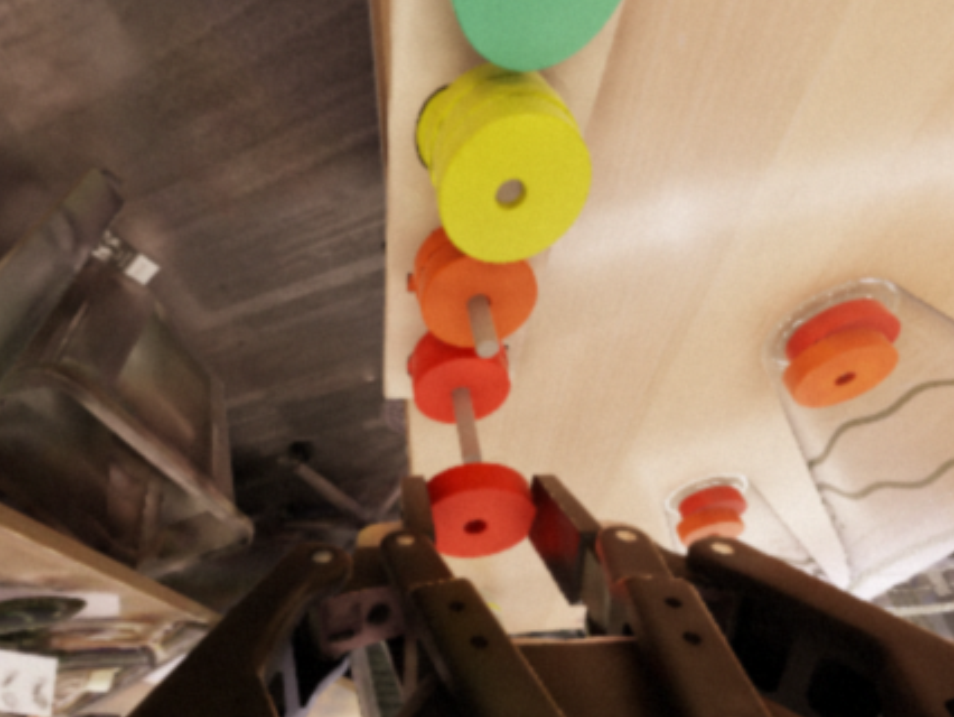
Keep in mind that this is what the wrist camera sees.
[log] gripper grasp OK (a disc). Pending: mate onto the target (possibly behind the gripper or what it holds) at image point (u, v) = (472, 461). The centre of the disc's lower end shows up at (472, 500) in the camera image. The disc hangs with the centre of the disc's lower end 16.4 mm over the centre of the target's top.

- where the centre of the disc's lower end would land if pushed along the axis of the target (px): (465, 458)

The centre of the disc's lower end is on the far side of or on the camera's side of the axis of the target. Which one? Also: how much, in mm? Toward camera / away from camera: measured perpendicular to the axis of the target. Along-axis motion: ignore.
2.3 mm to the camera's side
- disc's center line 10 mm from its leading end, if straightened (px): (477, 527)
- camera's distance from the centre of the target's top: 18.1 cm

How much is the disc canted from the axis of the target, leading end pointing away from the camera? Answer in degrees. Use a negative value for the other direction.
6.6

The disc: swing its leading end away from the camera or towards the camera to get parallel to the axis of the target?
towards
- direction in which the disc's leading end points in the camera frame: [-0.05, -0.72, 0.70]
